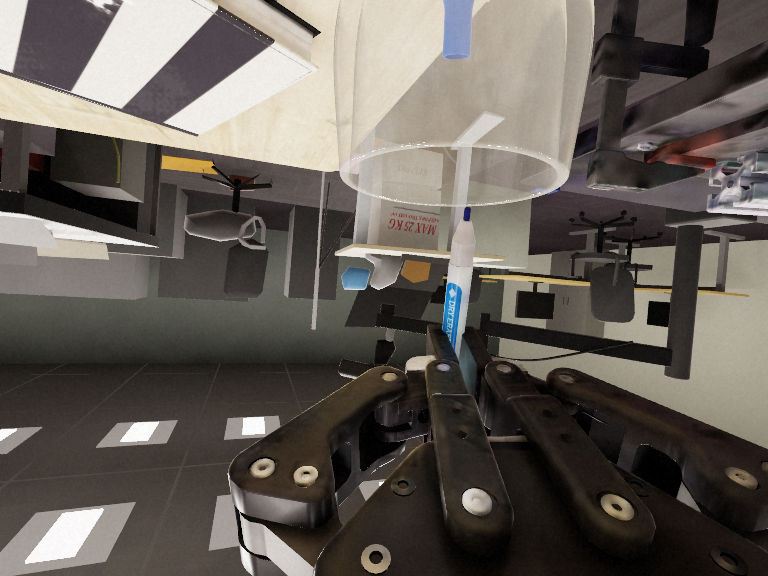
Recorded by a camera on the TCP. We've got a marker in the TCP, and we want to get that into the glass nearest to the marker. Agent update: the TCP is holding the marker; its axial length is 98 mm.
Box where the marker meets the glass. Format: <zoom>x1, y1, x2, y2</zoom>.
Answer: <zoom>230, 10, 640, 420</zoom>
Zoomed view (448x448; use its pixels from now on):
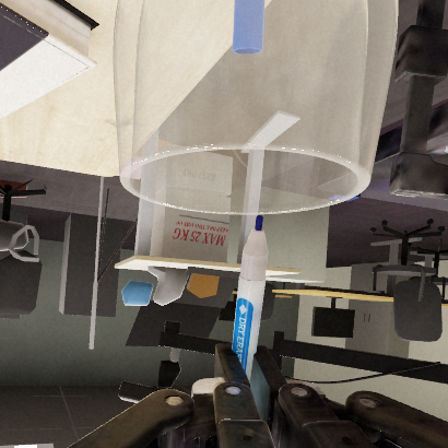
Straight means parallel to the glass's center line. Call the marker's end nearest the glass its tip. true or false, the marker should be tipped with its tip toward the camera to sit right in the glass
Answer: false
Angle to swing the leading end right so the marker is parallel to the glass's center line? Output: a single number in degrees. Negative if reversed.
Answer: -3
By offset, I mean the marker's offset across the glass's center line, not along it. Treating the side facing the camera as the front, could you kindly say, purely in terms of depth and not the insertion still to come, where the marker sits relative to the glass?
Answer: Behind it
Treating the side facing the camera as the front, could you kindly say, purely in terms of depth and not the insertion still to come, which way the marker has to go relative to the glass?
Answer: Toward the front
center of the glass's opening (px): (238, 190)
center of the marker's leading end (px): (259, 215)
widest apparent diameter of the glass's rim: 226 px
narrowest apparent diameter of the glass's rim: 63 px
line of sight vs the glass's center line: 75 degrees
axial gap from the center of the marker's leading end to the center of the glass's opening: 7 mm
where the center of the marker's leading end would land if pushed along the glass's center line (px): (261, 192)
